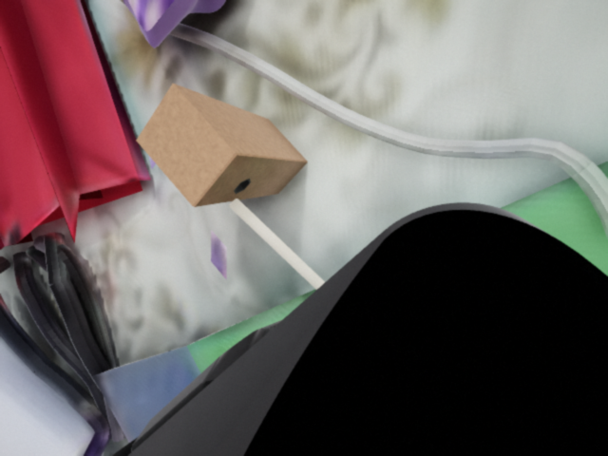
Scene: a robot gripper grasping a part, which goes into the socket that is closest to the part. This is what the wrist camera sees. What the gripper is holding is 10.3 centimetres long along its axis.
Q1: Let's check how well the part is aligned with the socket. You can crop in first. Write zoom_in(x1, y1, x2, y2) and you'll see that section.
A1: zoom_in(170, 140, 310, 280)
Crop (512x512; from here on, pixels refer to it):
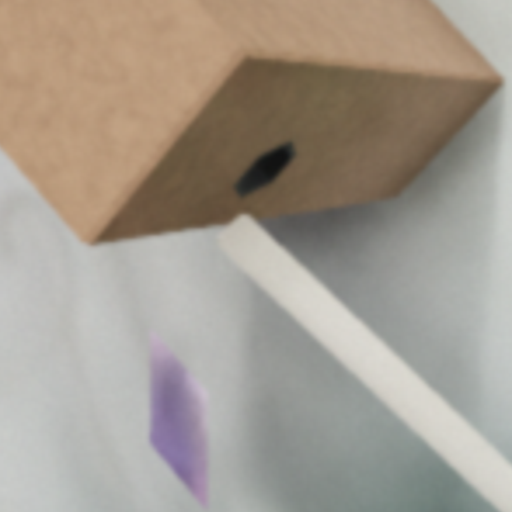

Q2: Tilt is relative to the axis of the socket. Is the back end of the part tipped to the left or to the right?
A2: right

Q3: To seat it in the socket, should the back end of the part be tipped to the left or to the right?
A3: left

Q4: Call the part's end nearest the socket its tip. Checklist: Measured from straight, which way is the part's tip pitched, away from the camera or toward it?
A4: The tip is pitched 10° toward the camera.
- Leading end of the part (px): [229, 227]
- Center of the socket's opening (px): [265, 169]
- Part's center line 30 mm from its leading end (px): [474, 459]
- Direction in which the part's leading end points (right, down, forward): [-0.72, -0.69, -0.08]
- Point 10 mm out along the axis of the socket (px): [339, 252]
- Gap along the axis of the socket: 1.7 mm
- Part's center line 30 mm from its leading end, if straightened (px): [455, 483]
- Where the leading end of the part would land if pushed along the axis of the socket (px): [217, 213]
